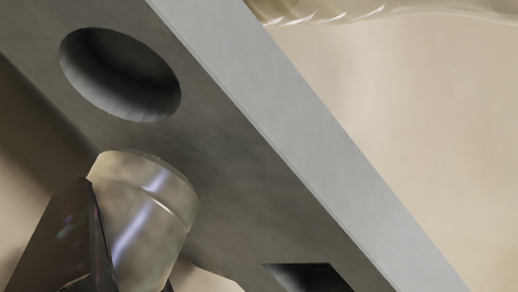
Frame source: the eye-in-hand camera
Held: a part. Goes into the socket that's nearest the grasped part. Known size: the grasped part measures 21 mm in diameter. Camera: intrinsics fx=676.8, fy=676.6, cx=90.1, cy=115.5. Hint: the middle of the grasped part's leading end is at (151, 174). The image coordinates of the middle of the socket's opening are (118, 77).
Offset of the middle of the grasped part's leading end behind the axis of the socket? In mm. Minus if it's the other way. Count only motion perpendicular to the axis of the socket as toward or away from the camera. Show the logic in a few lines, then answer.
Leading end at (151, 174), socket at (118, 77)
Gap along the axis ≈ 7.1 mm
Pushed straight in, it lands at (165, 146)
Its miss has a component of 38.4 px away from the viewer
Scale that way ≈ 2.99 px/mm
Offset = 38.4 / 2.99 = 12.8 mm
So: 12.8

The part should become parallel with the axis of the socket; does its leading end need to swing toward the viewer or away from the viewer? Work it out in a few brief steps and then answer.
Leading end at (151, 174)
10 mm back along its center line: (128, 220)
If it were straight, that would be at (130, 218)
The difference has a component of 3.0 px away from the viewer
At about 2.39 px/mm, that's 3.0 / 2.39 = 1.3 mm
Its rear end leans asin(1.3 / 10) = 7° that way, so its leading end points toward the viewer
So: away

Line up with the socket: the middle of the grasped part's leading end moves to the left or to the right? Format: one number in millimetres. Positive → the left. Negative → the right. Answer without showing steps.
13.7

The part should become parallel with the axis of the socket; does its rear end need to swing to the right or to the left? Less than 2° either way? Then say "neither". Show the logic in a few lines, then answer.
Leading end at (151, 174)
10 mm back along its center line: (128, 220)
If it were straight, that would be at (130, 218)
The difference has a component of 0.2 px to the left
At about 5.56 px/mm, that's 0.2 / 5.56 = 0.0 mm
Its rear end leans asin(0.0 / 10) = 0° that way
So: neither
